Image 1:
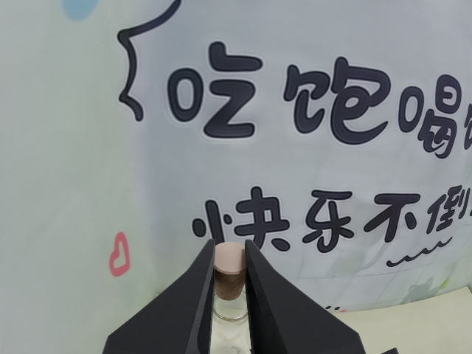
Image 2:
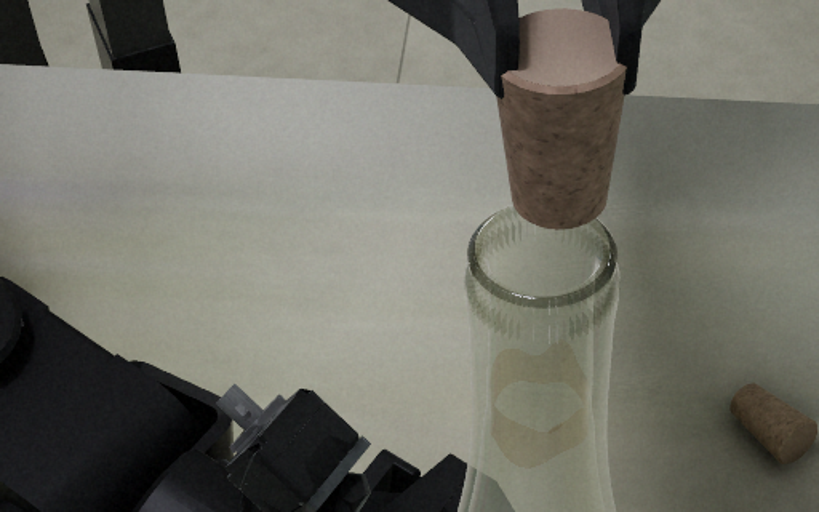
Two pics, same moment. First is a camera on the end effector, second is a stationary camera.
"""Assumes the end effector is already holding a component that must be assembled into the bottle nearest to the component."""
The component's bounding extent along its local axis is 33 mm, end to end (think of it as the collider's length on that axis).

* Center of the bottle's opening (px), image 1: (231, 302)
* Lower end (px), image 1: (228, 290)
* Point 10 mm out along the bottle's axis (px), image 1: (232, 295)
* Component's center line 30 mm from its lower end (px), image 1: (230, 260)
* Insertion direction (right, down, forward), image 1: [-0.05, 0.90, 0.43]
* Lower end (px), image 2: (559, 200)
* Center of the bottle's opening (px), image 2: (542, 248)
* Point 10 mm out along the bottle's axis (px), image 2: (543, 209)
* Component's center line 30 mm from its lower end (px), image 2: (560, 63)
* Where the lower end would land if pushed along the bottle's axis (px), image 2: (557, 254)
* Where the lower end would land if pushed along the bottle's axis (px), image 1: (227, 300)

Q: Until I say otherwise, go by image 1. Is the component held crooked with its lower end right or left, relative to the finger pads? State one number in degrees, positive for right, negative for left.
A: -2

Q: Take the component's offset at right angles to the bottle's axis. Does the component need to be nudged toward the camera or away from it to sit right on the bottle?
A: Toward it
